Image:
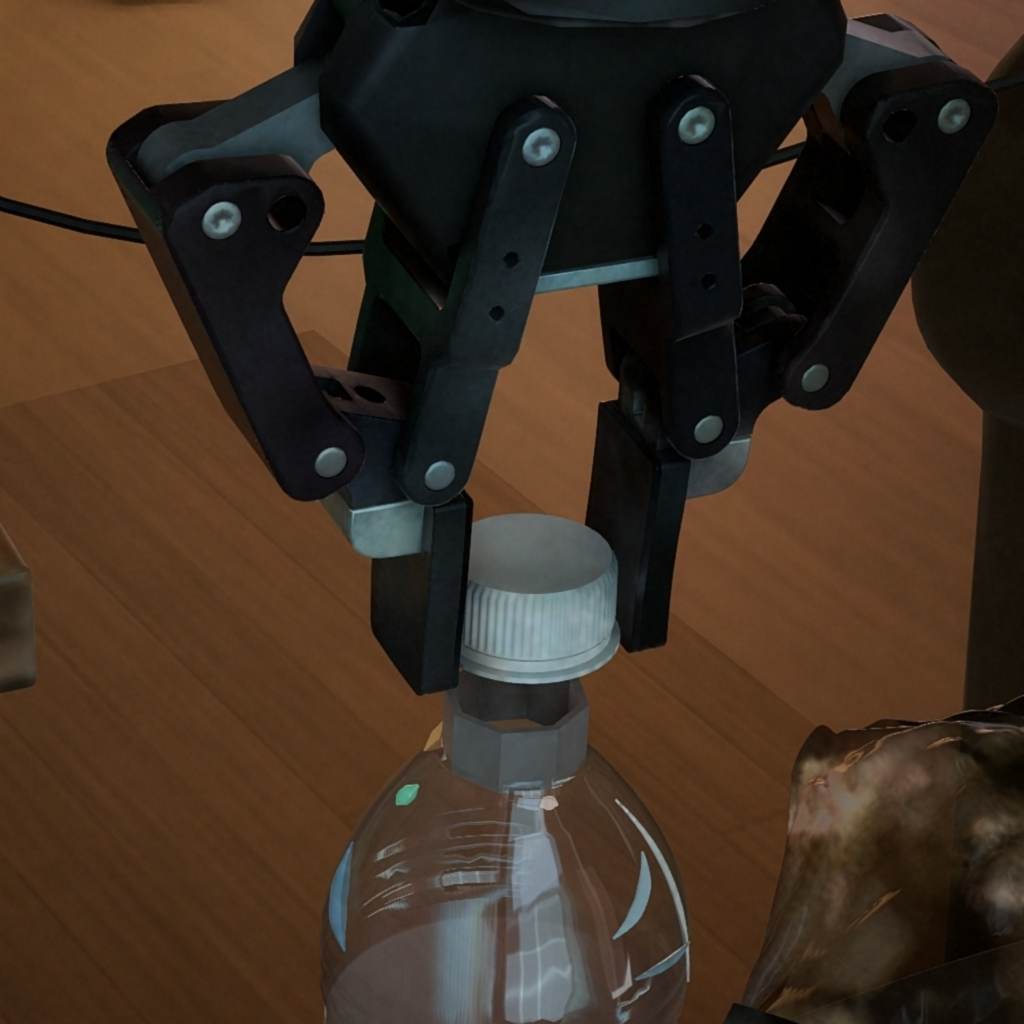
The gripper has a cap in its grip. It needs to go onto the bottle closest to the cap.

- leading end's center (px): (526, 636)
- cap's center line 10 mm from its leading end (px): (528, 583)
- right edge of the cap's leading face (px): (619, 640)
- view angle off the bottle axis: 57.1°
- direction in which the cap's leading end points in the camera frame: [-0.03, 0.88, 0.48]
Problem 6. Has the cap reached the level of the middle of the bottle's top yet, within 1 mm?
no
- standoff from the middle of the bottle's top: 13 mm
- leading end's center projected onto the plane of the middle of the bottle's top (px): (522, 704)
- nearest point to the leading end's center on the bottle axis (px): (519, 626)
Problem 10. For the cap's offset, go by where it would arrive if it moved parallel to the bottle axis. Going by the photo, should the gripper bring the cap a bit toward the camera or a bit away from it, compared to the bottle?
A bit away from the camera, 3 mm.
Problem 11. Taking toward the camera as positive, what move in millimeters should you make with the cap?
-3 mm
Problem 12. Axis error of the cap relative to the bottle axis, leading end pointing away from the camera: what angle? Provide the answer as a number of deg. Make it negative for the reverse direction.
-1.3
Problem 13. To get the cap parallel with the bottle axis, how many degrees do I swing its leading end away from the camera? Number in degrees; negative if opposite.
1.3
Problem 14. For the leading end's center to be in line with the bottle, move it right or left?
left
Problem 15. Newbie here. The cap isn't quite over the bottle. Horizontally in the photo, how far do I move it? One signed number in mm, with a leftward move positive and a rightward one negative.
+1 mm
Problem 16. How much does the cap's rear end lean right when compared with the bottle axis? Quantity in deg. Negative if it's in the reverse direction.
-0.6
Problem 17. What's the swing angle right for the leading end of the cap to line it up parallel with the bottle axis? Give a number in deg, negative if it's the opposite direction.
-0.6
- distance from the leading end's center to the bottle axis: 3 mm
